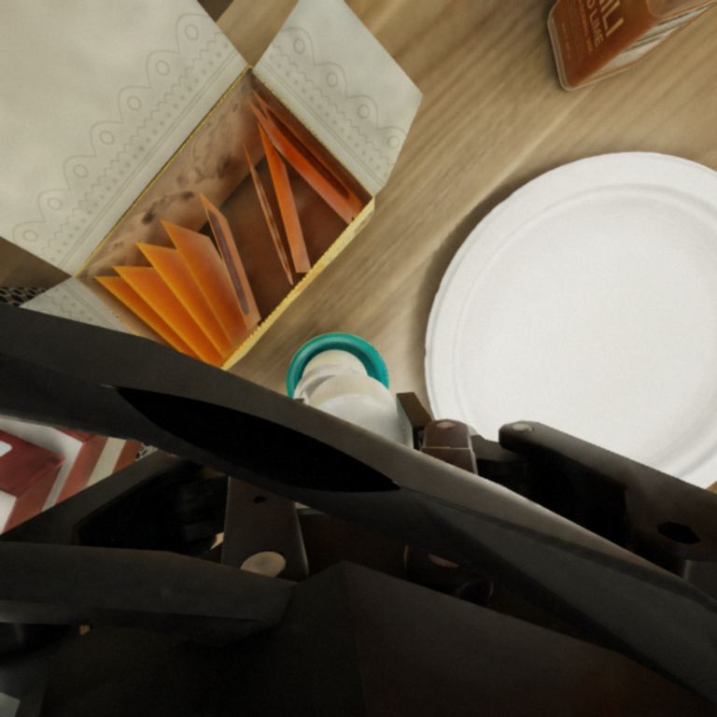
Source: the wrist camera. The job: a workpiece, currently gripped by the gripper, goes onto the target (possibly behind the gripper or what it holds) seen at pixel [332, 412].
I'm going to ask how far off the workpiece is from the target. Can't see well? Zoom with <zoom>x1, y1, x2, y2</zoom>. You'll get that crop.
<zoom>260, 290, 460, 490</zoom>
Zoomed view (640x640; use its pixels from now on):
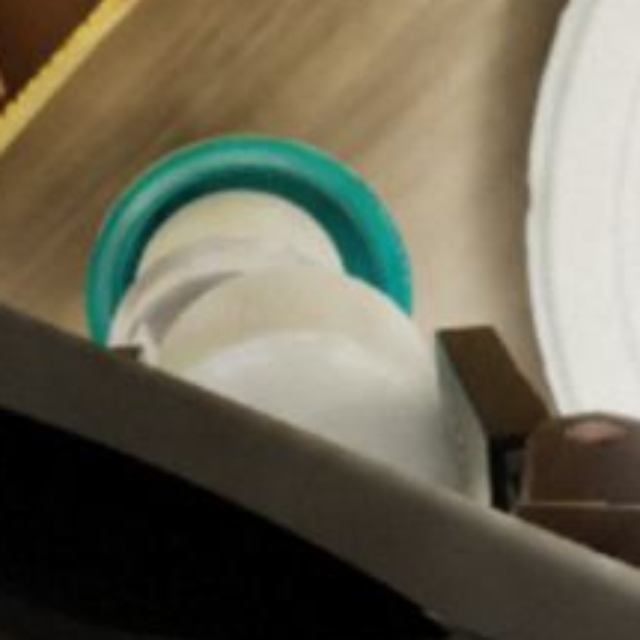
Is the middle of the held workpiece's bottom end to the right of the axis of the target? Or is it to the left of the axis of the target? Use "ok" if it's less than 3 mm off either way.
Right
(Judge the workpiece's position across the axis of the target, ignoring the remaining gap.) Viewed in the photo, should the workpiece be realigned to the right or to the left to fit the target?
Left
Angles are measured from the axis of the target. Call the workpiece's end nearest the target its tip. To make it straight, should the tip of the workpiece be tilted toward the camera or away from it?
The tip should be tilted 7° away from the camera.
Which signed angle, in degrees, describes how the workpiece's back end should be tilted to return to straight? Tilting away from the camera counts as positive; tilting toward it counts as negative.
-7°
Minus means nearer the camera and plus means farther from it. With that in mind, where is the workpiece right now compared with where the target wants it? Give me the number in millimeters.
-2.6 mm
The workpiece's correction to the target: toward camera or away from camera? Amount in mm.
Away from camera, 2.6 mm.
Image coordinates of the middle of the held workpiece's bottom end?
(292, 399)
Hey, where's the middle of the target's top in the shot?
(233, 391)
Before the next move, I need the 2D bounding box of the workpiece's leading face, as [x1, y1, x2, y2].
[149, 264, 434, 525]
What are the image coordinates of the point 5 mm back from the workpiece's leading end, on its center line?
(293, 420)
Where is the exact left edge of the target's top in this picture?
(108, 385)
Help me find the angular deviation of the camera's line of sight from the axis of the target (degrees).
19 deg
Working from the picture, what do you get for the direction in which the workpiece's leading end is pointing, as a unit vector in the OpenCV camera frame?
[-0.04, -0.32, 0.95]
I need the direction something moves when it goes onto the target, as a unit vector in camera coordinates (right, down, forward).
[-0.02, -0.20, 0.98]
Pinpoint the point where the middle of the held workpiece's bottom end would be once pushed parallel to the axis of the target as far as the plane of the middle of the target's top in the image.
(292, 373)
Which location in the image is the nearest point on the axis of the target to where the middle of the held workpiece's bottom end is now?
(230, 418)
